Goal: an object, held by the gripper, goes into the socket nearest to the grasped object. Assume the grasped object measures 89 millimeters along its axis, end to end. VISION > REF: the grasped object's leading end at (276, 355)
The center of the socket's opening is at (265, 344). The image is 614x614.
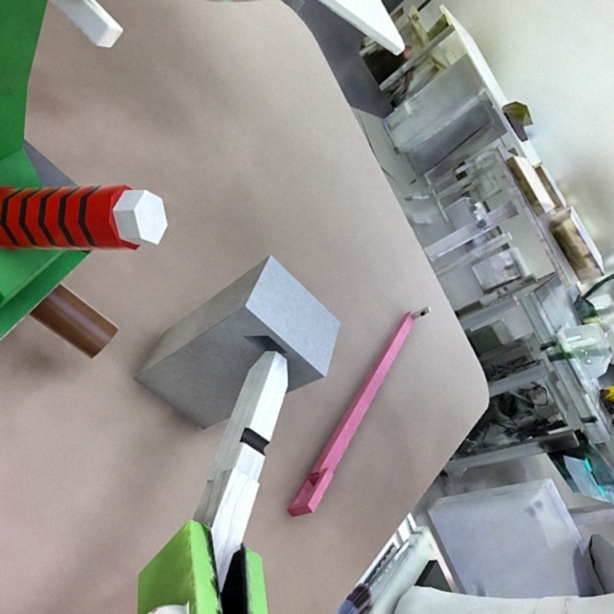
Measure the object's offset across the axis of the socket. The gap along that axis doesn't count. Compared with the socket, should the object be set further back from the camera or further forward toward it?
Further forward
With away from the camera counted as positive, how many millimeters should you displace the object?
-1.4 mm
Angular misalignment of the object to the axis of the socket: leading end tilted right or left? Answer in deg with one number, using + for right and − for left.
-1
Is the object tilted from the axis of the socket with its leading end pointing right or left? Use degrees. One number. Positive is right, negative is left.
-1
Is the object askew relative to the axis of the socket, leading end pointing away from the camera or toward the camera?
Toward
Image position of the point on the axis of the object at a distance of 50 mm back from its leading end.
(237, 464)
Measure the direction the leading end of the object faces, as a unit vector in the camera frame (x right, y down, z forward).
[0.23, -0.70, 0.68]
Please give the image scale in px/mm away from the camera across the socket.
1.5
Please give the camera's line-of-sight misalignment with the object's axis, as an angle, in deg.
54 degrees
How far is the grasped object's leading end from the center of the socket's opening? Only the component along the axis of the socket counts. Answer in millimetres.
2.0 mm
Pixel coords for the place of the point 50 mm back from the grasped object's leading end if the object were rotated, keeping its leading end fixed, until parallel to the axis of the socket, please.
(236, 459)
